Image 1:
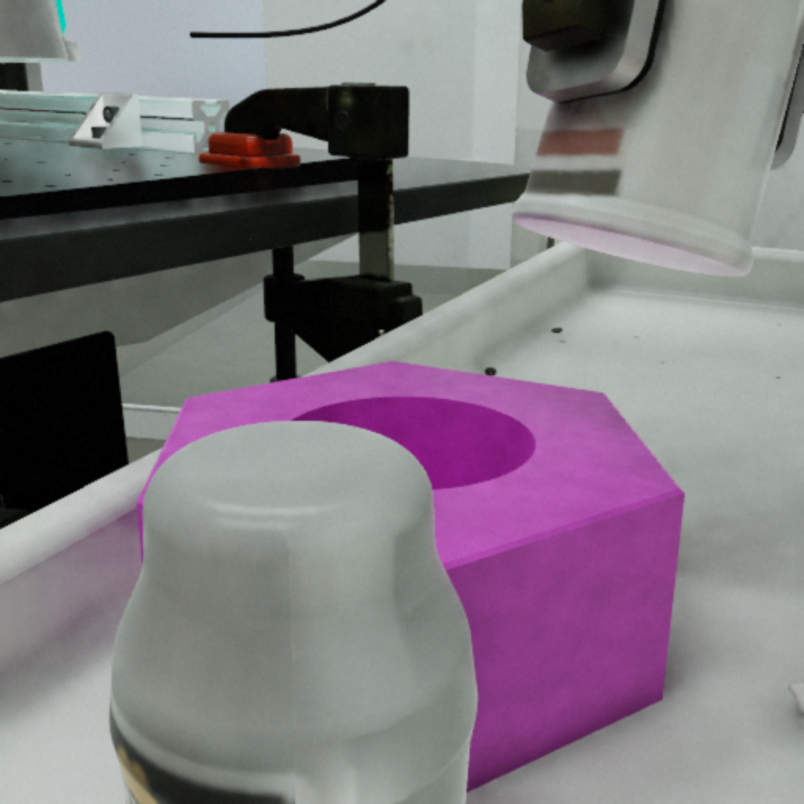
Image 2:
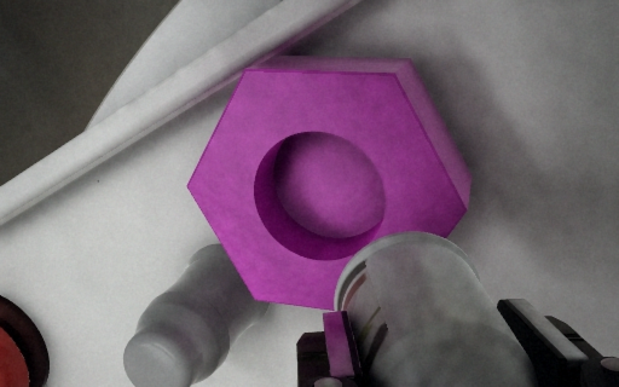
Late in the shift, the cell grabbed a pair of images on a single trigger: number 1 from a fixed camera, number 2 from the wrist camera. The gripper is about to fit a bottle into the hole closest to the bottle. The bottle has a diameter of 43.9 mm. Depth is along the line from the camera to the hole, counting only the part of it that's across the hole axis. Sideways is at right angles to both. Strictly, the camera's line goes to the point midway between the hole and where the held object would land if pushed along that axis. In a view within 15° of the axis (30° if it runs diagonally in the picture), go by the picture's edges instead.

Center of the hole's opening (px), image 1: [405, 437]
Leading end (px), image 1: [626, 248]
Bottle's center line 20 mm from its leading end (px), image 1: [656, 140]
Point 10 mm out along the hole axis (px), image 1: [405, 387]
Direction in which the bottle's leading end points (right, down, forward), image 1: [-0.25, 0.96, 0.11]
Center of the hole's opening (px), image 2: [317, 198]
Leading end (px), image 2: [407, 299]
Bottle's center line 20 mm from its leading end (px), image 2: [421, 332]
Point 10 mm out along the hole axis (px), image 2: [310, 207]
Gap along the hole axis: 35 mm
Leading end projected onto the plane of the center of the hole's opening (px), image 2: [420, 252]
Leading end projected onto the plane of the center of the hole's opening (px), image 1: [612, 427]

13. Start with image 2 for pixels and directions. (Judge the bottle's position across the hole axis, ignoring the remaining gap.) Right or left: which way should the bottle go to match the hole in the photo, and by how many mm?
Left, 41 mm

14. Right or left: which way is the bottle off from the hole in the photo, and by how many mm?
Right, 41 mm

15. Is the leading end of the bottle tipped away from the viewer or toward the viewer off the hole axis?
Away

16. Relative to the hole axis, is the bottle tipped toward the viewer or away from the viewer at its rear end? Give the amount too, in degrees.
Toward, 10°

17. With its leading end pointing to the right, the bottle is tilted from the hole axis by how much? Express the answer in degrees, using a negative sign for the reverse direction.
-16

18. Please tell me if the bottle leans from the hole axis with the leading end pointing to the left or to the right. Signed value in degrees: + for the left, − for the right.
16

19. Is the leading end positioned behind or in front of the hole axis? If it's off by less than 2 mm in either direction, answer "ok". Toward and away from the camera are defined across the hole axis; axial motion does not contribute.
ok

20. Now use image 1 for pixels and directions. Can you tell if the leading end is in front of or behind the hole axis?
Behind

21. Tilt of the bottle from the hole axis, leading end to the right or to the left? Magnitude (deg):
Left, 12°

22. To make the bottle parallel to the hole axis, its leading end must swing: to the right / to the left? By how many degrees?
Right, 12°
